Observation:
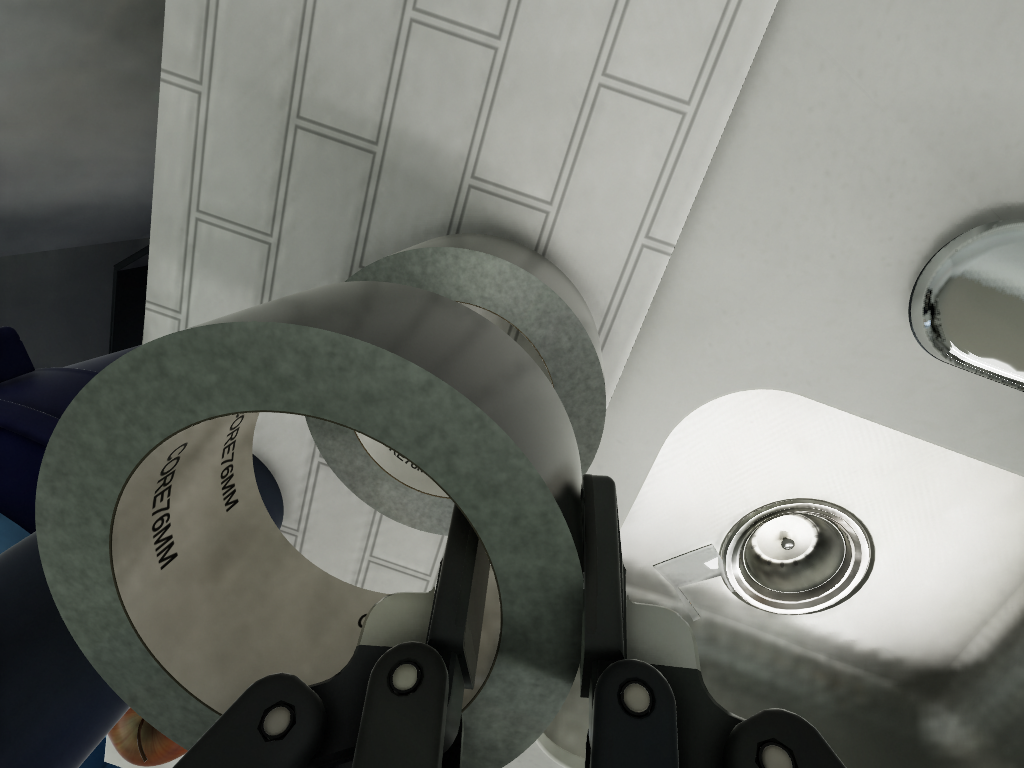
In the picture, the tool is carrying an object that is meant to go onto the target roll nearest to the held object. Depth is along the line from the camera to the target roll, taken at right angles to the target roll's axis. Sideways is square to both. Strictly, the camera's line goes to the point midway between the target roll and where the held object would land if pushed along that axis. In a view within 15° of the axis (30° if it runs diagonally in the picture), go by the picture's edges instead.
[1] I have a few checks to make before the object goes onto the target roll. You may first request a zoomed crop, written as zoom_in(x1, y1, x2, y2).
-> zoom_in(140, 70, 770, 700)
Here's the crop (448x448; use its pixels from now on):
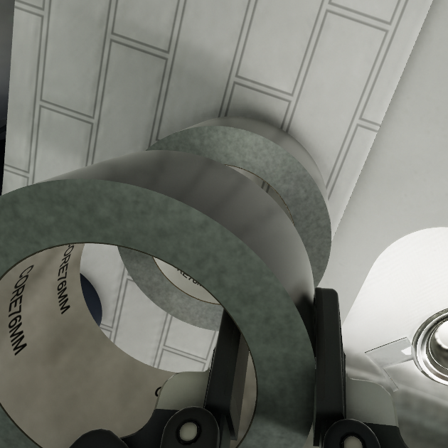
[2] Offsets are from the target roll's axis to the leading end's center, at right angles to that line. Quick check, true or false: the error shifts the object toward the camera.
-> False
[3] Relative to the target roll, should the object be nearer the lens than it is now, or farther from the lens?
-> Nearer
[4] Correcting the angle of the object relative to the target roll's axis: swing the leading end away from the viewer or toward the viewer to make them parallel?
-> toward
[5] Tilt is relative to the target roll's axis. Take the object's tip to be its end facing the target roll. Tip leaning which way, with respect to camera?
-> Away from the camera.
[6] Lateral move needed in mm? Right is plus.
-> 4.7 mm
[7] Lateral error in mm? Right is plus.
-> -4.7 mm
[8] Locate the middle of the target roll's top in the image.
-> (219, 238)
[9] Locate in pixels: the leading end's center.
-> (175, 290)
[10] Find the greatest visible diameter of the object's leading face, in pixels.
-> 282
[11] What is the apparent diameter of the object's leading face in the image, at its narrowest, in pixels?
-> 241
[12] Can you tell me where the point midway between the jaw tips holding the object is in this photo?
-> (282, 304)
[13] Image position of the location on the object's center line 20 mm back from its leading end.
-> (155, 318)
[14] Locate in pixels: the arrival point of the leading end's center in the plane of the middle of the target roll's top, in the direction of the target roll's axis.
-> (208, 239)
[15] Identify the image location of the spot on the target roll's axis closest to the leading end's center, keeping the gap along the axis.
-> (189, 290)
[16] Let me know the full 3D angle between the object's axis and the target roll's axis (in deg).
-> 2
